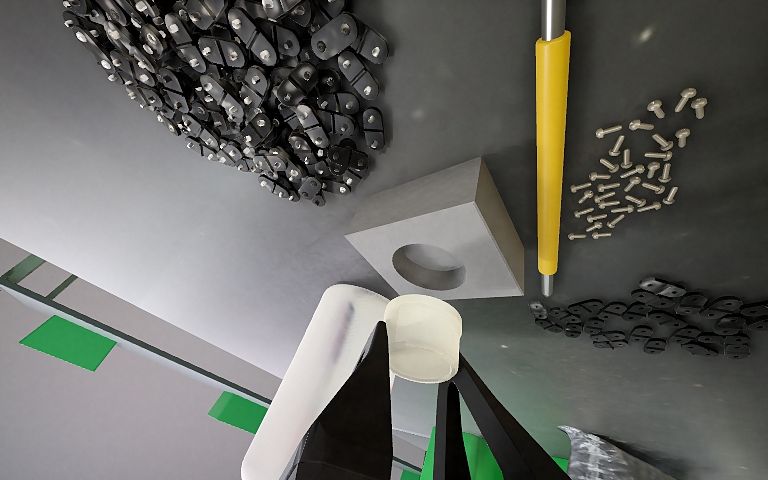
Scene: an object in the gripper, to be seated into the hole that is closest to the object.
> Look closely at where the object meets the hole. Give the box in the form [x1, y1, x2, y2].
[340, 230, 510, 400]
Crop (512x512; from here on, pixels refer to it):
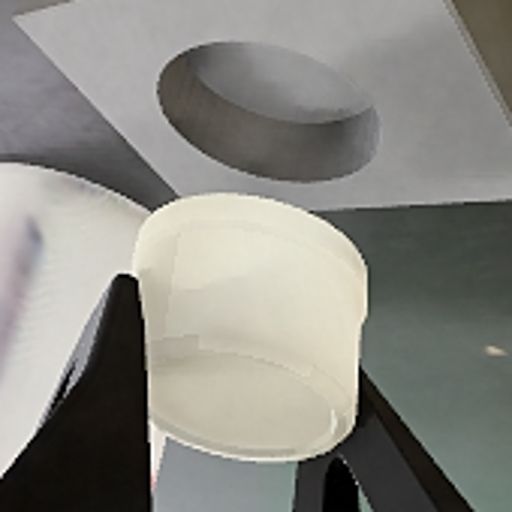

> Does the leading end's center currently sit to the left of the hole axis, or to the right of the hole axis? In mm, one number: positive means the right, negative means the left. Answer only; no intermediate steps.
3.5

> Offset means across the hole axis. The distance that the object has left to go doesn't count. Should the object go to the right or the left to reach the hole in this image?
The left

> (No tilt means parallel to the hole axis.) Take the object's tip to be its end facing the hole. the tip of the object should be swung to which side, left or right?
right

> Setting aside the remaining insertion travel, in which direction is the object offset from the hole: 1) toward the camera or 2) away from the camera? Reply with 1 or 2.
2

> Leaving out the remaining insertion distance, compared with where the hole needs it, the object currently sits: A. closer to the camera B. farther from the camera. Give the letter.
B

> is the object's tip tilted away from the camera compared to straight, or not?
yes

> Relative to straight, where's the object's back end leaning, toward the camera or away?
It's leaning toward the camera.
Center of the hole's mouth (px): (265, 117)
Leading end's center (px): (249, 264)
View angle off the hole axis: 55.4°
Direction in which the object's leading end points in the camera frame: [0.19, -0.65, 0.73]
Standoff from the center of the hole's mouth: 29.1 mm
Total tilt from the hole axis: 10.6°
